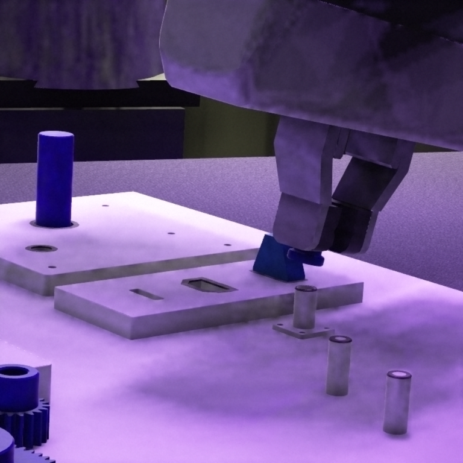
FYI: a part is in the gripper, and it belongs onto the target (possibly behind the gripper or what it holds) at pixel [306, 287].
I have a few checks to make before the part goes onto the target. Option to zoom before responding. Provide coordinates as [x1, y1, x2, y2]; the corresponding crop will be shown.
[260, 230, 360, 330]
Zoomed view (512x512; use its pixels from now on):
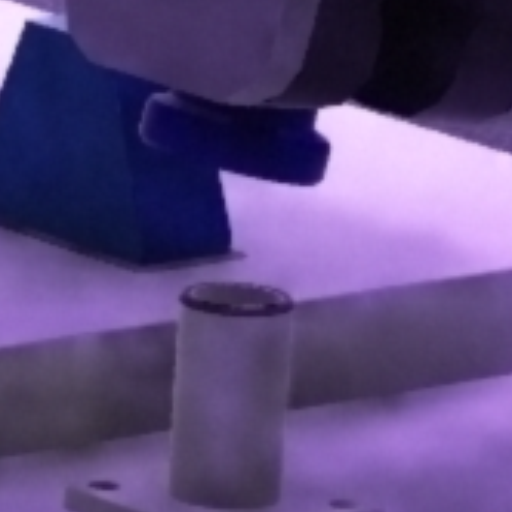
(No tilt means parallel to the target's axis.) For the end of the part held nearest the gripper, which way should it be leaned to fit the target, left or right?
left
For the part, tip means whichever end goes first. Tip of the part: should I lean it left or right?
Right.
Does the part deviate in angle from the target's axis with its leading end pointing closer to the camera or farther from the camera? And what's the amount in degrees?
Closer, 7°
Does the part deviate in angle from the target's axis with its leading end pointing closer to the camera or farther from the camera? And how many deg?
Closer, 7°
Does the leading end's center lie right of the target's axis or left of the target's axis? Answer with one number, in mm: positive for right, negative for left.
-1
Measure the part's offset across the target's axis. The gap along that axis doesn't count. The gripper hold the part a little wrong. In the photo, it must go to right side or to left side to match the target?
Right side
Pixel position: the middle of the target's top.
(237, 295)
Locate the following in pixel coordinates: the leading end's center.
(229, 162)
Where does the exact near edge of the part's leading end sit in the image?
(230, 173)
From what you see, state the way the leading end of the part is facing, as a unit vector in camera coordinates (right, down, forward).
[-0.24, 0.96, 0.10]
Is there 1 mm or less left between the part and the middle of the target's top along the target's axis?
No
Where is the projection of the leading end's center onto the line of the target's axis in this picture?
(246, 157)
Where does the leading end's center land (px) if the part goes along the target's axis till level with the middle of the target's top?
(220, 299)
